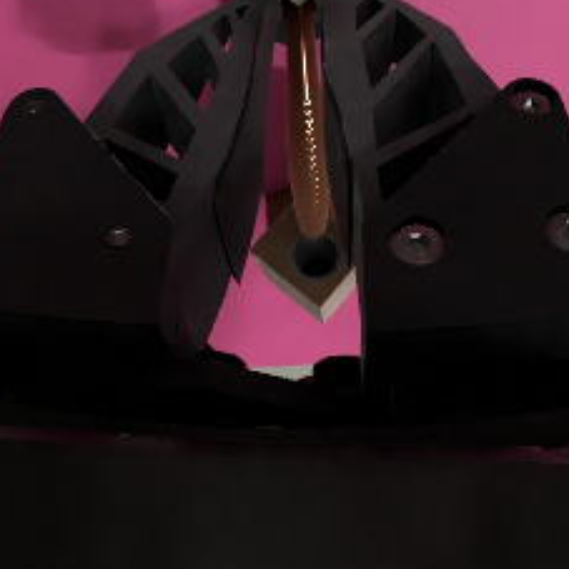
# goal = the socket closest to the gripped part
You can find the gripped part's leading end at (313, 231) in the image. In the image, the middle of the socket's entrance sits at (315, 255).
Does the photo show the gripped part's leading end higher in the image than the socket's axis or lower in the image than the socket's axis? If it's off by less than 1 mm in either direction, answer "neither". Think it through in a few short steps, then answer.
Leading end at (313, 231), socket at (315, 255)
Gap along the axis ≈ 9.2 mm
Pushed straight in, it lands at (314, 238)
Its miss has a component of 17.3 px toward the top of the picture
Scale that way ≈ 3.69 px/mm
Offset = 17.3 / 3.69 = 4.7 mm
Answer: Higher
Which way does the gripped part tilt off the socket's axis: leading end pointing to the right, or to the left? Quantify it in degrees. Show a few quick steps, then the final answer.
Leading end at (313, 231)
50 mm back along its center line: (300, 57)
If it were straight, that would be at (305, 173)
The difference has a component of 5.6 px to the left
At about 5.18 px/mm, that's 5.6 / 5.18 = 1.1 mm
Its tail end leans asin(1.1 / 50) = 1° that way, so its leading end points to the right
Answer: 1 degree right
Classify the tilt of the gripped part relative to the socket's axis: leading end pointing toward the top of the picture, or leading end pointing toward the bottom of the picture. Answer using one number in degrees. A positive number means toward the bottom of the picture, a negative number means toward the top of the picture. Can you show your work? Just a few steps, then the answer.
Leading end at (313, 231)
50 mm back along its center line: (300, 57)
If it were straight, that would be at (305, 173)
The difference has a component of 132.1 px toward the top of the picture
At about 4.76 px/mm, that's 132.1 / 4.76 = 27.8 mm
Its tail end leans asin(27.8 / 50) = 34° that way, so its leading end points toward the bottom of the picture
Answer: +34
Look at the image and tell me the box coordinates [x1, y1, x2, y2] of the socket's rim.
[293, 234, 338, 277]
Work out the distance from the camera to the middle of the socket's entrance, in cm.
17.9 cm
